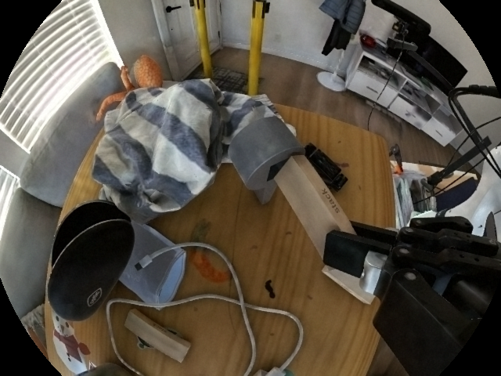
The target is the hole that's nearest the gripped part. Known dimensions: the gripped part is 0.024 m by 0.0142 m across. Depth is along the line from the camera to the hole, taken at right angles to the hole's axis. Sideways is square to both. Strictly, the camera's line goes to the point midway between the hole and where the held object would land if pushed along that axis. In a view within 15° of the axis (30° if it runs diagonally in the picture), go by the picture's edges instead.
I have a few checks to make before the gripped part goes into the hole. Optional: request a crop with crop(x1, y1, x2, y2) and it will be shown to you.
crop(190, 110, 350, 270)
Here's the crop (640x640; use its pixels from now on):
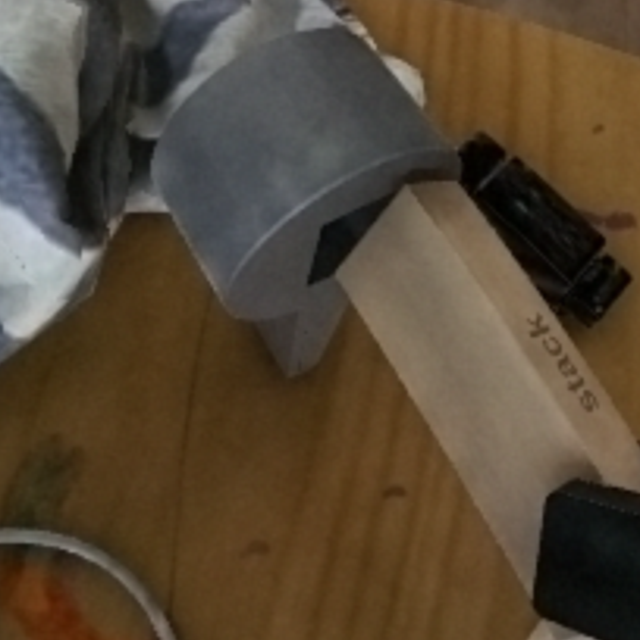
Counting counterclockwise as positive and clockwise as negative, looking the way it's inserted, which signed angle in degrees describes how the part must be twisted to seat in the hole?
27°
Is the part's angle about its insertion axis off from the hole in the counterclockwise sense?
No.
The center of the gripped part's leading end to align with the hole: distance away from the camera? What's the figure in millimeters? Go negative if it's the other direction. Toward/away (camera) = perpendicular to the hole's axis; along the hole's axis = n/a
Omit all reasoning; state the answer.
+2.6
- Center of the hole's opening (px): (348, 242)
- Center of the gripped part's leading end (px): (394, 226)
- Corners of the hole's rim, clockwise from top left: (322, 225), (397, 190), (370, 256), (305, 288)
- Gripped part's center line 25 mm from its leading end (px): (472, 343)
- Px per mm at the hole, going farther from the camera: 1.8
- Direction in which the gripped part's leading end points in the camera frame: [-0.45, -0.81, 0.38]
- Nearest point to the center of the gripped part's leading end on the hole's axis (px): (358, 256)
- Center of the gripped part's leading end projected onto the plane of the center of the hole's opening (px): (384, 212)
